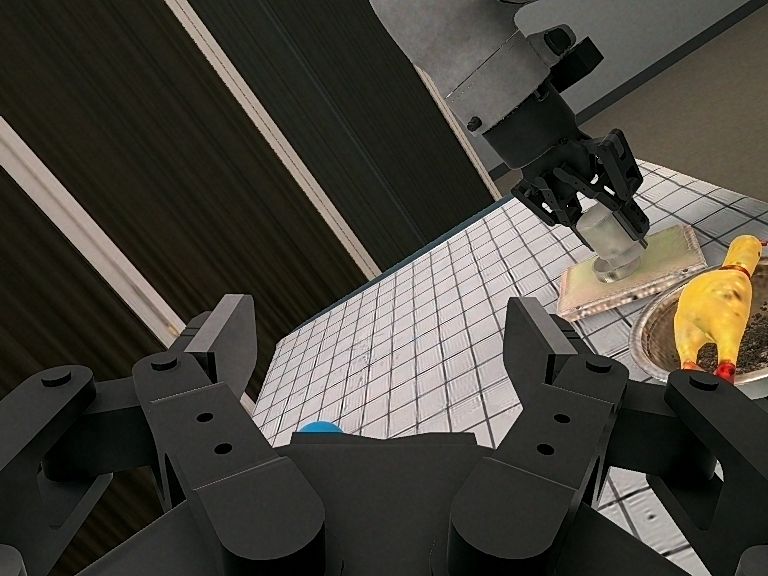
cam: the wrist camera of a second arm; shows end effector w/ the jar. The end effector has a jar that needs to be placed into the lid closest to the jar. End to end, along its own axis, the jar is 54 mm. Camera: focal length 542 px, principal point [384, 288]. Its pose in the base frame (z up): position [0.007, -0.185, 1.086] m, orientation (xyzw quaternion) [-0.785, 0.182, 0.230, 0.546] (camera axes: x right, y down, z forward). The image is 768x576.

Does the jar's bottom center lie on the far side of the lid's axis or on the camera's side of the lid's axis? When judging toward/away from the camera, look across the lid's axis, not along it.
Camera's side
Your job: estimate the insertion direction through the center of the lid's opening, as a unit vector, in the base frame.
[0.00, 0.00, -1.00]
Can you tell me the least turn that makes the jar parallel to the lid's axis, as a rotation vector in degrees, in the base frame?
[5, 9, 0]
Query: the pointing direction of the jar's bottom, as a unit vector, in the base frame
[0.15, -0.09, -0.99]
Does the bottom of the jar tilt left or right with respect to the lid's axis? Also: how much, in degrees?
Right, 10°
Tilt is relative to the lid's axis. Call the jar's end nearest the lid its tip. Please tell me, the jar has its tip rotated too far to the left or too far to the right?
Too far to the right.
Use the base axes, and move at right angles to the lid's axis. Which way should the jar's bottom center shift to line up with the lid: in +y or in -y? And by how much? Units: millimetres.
+y, 14.3 mm
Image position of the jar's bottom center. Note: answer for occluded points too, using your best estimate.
[628, 252]
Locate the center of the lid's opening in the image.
[613, 259]
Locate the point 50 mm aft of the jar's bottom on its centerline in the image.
[598, 215]
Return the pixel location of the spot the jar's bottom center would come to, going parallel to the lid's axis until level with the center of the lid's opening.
[630, 256]
